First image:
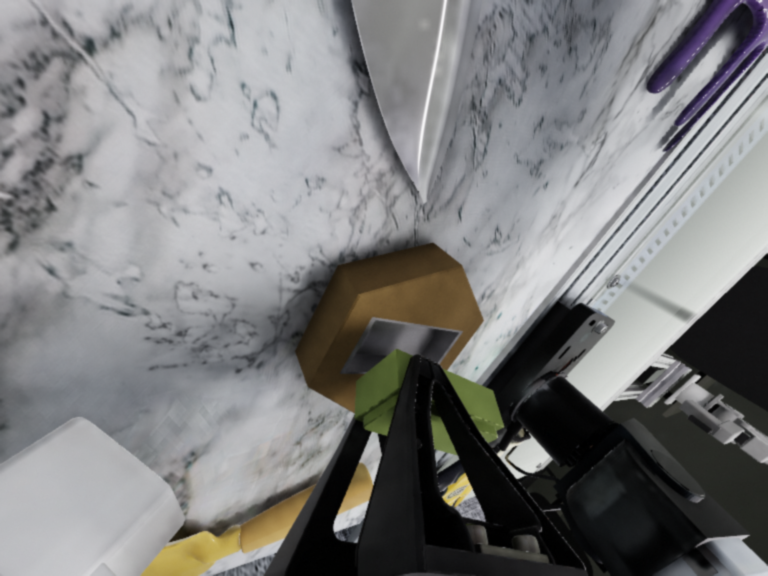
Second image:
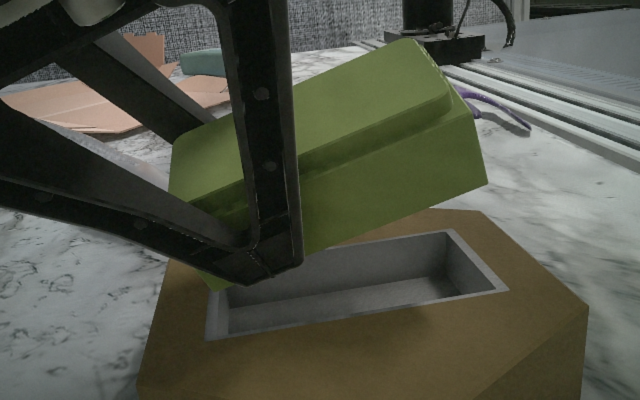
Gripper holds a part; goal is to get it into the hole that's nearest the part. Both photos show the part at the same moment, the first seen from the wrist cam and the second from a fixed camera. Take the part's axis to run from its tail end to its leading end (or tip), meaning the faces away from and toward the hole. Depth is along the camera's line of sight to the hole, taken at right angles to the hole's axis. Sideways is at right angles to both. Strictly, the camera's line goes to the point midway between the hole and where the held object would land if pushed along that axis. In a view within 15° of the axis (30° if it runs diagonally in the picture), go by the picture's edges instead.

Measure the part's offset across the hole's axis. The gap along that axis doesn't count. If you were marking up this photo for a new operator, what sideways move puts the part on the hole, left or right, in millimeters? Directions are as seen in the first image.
Right, 2 mm

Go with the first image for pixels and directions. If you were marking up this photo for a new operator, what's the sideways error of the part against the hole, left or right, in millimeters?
Left, 2 mm

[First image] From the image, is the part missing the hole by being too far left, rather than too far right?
Yes

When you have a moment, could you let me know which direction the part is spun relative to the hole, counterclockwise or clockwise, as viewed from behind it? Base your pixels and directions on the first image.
Clockwise

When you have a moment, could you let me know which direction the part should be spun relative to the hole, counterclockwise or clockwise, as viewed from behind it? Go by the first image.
Counterclockwise

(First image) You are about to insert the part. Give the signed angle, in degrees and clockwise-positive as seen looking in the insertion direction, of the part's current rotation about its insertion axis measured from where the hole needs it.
+4°

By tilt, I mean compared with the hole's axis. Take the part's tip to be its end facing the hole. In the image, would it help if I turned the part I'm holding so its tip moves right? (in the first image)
No
